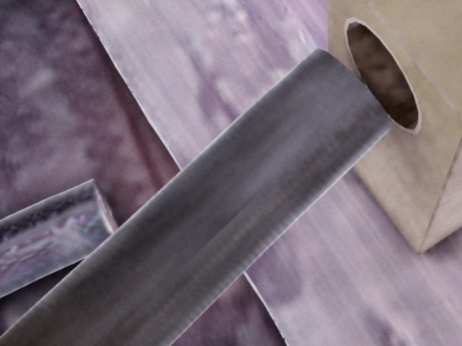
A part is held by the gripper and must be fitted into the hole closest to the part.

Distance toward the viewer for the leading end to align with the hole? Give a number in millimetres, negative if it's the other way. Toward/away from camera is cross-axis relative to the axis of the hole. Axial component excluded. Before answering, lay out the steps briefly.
Leading end at (351, 89), hole at (381, 76)
Gap along the axis ≈ 5.2 mm
Pushed straight in, it lands at (372, 77)
Its miss has a component of 8.4 px away from the viewer
Scale that way ≈ 1.45 px/mm
Offset = 8.4 / 1.45 = 5.8 mm
Answer: +5.8

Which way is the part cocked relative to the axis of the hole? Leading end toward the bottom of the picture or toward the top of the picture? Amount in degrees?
13° up

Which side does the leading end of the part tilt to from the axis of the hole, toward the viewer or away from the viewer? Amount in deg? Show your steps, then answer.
If it were straight, the part would be seen about 75° from end-on
It's seen about 78° from end-on
Its rear end leans 78 - 75 = 3° away from the viewer, so its leading end points toward the viewer
Answer: 3° toward

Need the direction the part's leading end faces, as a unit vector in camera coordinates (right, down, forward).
[0.70, -0.67, 0.23]

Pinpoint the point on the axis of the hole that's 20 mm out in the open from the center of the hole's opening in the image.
(297, 126)

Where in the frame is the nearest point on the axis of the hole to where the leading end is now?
(360, 88)

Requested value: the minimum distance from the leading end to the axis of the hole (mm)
5.8
